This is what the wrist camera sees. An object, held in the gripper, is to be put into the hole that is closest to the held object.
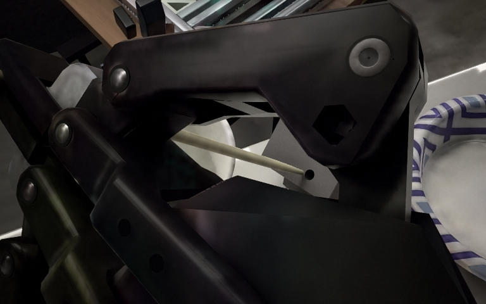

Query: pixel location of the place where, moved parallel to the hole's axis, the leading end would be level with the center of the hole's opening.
[303, 173]
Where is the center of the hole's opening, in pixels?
[309, 174]
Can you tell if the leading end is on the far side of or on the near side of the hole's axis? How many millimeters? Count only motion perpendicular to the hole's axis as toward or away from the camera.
Far side, 4.0 mm
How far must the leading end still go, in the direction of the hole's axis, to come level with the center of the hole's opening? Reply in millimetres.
2.1 mm
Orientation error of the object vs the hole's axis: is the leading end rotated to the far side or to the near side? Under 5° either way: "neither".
neither
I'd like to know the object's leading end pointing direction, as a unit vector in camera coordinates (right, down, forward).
[0.60, 0.19, 0.78]
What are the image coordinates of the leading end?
[302, 172]
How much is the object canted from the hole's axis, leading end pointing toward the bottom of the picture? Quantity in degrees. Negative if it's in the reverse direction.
0
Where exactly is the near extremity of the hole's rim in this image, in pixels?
[314, 176]
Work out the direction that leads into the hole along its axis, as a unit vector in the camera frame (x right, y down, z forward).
[0.60, 0.18, 0.78]
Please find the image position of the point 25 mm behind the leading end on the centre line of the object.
[280, 166]
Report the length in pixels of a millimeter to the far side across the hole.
1.5
